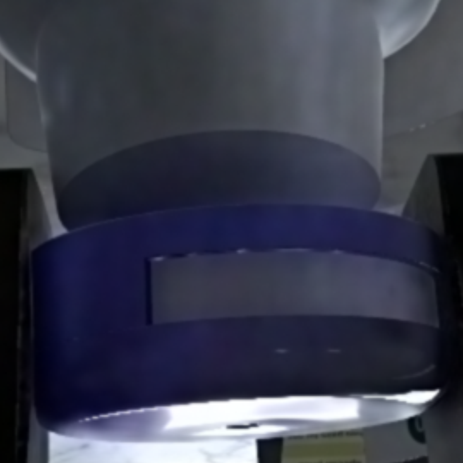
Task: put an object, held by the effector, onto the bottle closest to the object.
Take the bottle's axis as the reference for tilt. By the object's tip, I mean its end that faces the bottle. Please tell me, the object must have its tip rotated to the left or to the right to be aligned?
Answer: To the left.

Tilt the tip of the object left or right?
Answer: Left

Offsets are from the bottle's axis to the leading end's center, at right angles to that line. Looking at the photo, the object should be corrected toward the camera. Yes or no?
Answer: Yes

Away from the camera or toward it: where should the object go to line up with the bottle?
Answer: Toward it

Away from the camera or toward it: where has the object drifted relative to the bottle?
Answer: Away from it

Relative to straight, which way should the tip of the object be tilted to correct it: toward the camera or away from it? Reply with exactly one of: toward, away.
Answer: away

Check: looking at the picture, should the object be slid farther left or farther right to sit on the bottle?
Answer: Farther left
